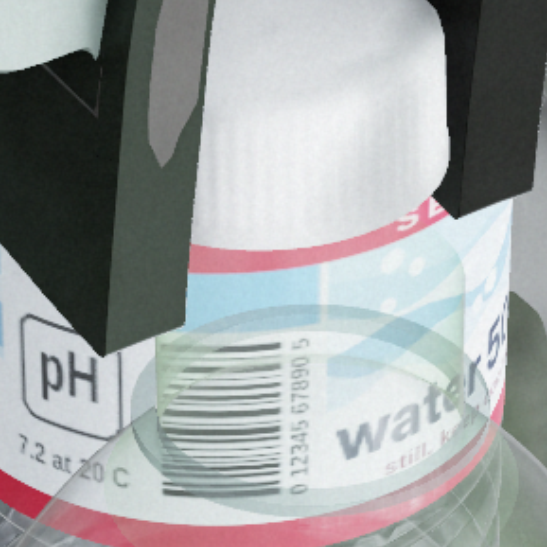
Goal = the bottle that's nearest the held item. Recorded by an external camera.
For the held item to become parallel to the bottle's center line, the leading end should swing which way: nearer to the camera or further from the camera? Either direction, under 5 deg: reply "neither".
neither
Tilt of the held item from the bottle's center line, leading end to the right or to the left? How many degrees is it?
1 deg right
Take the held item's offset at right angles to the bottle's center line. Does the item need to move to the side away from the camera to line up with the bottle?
No
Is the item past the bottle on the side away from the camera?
Yes
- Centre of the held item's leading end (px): (268, 156)
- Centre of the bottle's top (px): (309, 398)
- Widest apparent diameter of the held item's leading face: 358 px
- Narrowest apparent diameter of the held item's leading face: 180 px
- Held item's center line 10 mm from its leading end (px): (264, 40)
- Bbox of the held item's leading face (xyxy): [90, 69, 448, 249]
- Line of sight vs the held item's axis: 60 deg
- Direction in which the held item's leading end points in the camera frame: [0.06, 0.82, 0.56]
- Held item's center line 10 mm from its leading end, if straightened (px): (267, 42)
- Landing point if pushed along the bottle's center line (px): (271, 380)
